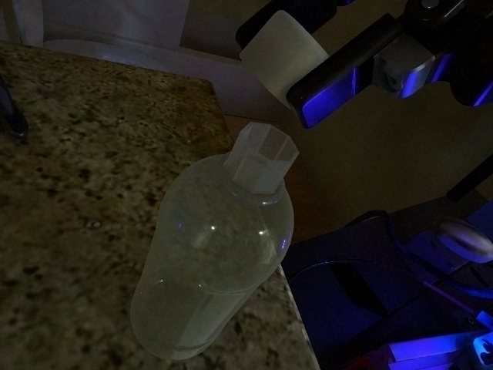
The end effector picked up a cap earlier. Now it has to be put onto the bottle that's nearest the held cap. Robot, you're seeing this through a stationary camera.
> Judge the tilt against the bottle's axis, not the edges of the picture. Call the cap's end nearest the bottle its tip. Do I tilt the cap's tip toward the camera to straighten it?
No.
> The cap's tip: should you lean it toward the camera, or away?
away
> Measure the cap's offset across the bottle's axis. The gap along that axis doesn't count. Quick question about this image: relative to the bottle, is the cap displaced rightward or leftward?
It's displaced leftward.
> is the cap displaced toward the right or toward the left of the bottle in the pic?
toward the left
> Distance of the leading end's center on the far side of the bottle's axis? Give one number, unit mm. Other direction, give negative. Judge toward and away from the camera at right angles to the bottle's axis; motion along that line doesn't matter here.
10.3
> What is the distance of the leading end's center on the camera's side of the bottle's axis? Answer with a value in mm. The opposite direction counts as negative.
-10.3
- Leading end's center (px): (269, 83)
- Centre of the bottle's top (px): (270, 142)
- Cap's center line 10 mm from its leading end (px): (289, 61)
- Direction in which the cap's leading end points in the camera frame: [-0.67, 0.64, 0.37]
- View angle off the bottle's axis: 57 degrees
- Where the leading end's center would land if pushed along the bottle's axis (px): (253, 116)
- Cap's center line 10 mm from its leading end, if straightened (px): (281, 57)
